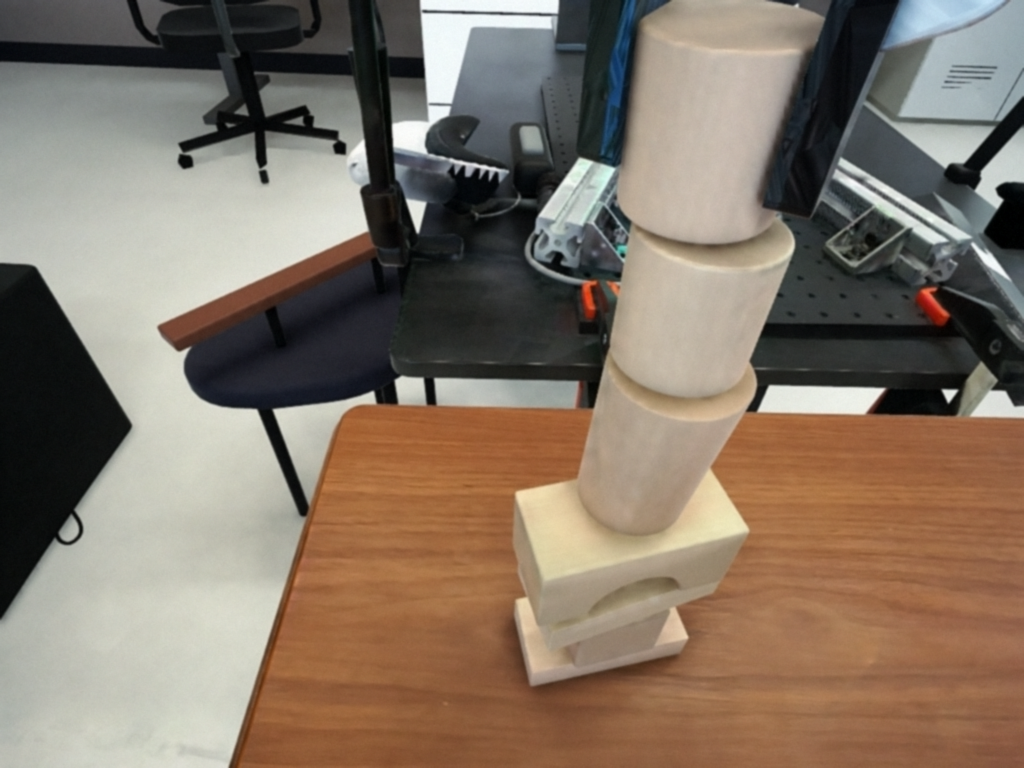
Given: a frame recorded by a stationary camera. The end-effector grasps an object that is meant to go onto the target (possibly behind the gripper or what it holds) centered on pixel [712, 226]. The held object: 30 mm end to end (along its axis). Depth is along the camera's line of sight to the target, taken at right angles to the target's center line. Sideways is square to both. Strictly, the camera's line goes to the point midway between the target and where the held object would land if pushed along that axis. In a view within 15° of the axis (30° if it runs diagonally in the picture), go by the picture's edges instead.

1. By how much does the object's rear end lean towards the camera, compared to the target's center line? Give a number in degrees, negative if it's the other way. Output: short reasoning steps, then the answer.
If it were straight, the object would be seen about 66° from end-on
It's seen about 62° from end-on
Its rear end leans 66 - 62 = 4° towards the camera, so its bottom points away from the camera
Final answer: 4
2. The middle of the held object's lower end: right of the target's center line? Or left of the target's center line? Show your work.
Bottom at x=693, y=203, target at x=712, y=226
Gap along the axis ≈ 1.5 mm
Pushed straight on, it lands at x=692, y=210
Its miss has a component of 23.7 px left
Scale that way ≈ 5.6 px/mm
Offset = 23.7 / 5.6 = 4.2 mm
Final answer: Left
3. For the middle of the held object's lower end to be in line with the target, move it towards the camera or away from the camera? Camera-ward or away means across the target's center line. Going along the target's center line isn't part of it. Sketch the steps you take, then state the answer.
Bottom at x=693, y=203, target at x=712, y=226
Gap along the axis ≈ 1.5 mm
Pushed straight on, it lands at x=692, y=210
Its miss has a component of 11.6 px away from the camera
Scale that way ≈ 2.48 px/mm
Offset = 11.6 / 2.48 = 4.7 mm
Final answer: Towards
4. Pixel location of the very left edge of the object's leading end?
x=618, y=190
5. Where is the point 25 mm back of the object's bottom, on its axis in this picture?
x=729, y=55
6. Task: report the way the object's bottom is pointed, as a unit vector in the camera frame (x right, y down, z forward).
[0.01, 0.69, 0.72]
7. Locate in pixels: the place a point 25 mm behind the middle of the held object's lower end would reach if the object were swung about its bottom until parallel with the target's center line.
x=732, y=52
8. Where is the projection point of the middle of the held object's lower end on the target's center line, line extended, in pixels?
x=714, y=218
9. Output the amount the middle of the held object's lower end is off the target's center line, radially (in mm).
6.3 mm
